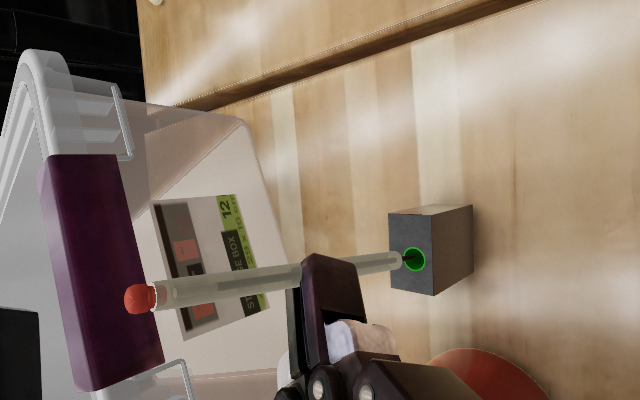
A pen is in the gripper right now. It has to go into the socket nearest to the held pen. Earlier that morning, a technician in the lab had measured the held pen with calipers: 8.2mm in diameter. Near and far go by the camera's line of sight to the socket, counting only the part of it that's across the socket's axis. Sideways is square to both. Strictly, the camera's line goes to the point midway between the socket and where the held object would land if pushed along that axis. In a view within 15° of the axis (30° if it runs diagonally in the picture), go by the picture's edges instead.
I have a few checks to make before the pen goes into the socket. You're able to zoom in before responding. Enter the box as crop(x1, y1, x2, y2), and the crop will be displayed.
crop(360, 230, 460, 330)
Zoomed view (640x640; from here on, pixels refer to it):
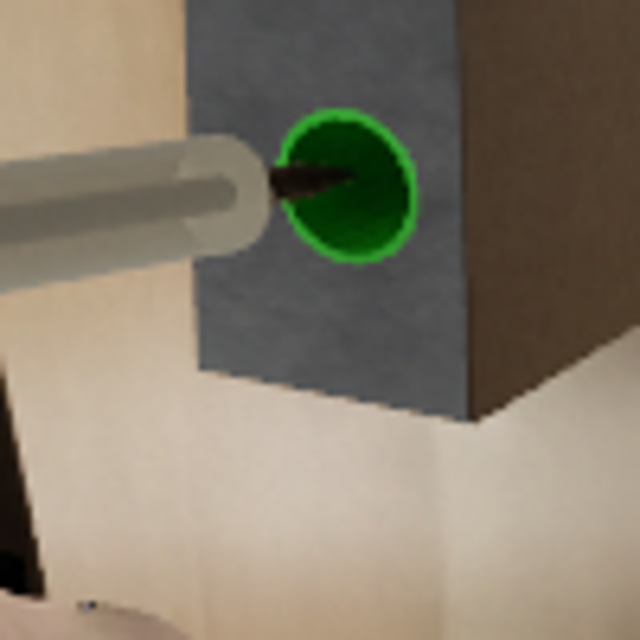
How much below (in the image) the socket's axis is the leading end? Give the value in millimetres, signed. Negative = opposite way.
-1
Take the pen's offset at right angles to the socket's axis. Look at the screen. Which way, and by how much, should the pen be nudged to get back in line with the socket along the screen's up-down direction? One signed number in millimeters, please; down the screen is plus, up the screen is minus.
+1 mm
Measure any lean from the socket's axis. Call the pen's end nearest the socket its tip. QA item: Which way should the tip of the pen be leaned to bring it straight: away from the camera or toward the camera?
The tip should be leaned 1.6° away from the camera.
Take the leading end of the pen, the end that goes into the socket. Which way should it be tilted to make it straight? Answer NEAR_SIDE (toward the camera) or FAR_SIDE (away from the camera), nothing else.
FAR_SIDE
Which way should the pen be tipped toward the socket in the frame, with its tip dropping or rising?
rising
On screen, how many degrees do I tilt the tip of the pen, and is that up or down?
7.5°, up
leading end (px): (351, 173)
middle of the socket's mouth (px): (346, 186)
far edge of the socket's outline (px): (292, 208)
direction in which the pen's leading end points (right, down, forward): [0.74, 0.02, 0.68]
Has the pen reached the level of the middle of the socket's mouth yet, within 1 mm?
yes
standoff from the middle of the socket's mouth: 1 mm
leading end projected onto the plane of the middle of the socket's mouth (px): (355, 172)
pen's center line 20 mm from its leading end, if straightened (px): (207, 232)
